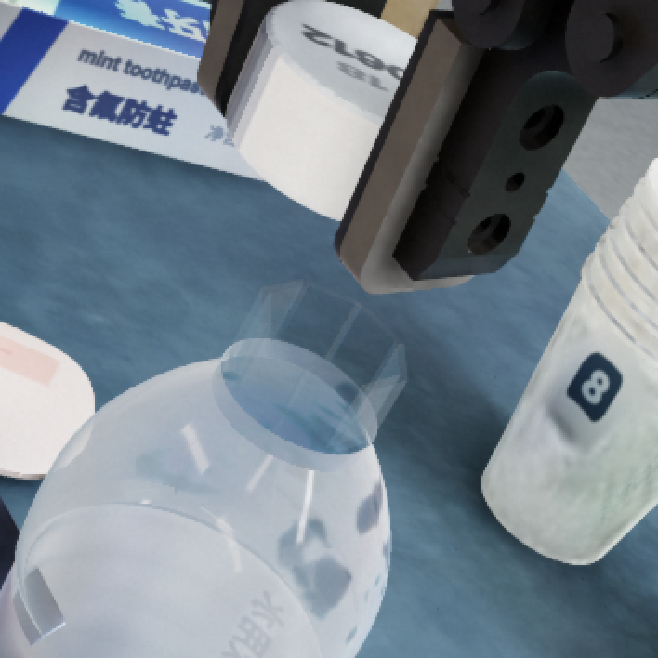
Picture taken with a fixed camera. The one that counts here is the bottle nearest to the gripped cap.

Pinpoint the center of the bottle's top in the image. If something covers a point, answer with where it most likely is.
(336, 333)
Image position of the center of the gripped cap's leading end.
(329, 164)
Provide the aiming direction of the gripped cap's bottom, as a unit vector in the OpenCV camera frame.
[-0.45, 0.68, 0.58]
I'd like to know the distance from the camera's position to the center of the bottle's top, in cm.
24.7 cm
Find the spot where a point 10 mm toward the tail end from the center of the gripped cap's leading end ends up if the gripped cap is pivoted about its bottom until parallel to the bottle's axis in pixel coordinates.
(361, 102)
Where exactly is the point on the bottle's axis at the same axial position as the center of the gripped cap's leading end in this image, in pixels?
(416, 193)
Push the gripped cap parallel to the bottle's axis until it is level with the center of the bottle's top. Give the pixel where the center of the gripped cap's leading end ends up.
(251, 309)
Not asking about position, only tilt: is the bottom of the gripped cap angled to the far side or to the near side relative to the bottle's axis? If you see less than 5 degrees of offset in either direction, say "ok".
ok
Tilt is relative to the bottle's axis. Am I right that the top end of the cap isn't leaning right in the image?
Yes
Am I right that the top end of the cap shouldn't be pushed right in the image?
No
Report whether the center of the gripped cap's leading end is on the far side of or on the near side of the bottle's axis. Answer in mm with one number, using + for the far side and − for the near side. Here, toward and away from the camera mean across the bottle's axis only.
-6.3
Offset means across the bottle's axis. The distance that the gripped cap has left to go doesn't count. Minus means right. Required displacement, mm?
-12.2 mm
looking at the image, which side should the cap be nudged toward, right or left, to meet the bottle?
right
